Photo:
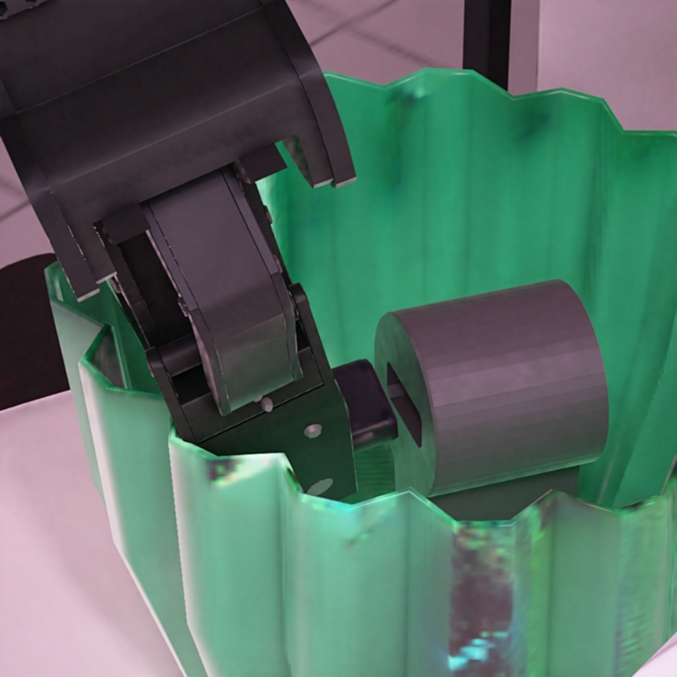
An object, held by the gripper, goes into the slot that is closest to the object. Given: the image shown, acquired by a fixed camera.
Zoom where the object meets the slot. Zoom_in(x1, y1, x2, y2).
zoom_in(290, 310, 490, 510)
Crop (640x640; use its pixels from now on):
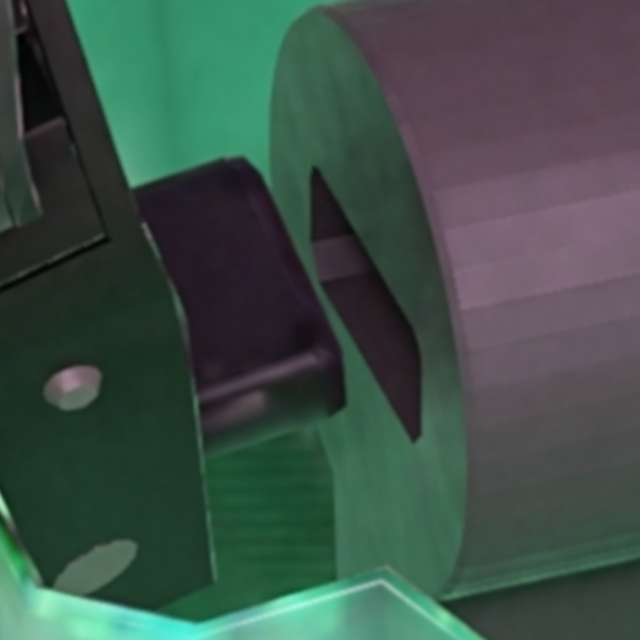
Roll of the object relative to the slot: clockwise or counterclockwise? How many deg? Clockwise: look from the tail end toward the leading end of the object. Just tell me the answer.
clockwise, 13.2°
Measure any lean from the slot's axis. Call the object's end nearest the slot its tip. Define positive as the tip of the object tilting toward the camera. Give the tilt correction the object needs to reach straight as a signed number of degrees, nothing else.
-4.9
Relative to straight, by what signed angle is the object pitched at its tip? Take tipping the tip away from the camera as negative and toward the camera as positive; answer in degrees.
+4.9°
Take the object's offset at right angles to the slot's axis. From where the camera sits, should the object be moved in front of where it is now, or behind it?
in front
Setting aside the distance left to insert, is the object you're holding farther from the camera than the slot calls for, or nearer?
Farther
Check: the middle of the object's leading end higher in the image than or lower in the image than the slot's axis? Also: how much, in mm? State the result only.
higher, 2.5 mm
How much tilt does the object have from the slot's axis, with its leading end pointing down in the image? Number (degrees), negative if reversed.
-6.4
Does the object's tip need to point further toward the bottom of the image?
Yes
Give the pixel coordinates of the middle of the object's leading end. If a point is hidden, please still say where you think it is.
x=305, y=278
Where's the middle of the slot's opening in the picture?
x=365, y=305
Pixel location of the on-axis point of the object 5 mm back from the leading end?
x=233, y=302
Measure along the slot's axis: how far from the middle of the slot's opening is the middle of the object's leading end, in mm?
2.5 mm
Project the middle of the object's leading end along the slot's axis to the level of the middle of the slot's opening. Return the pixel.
x=342, y=271
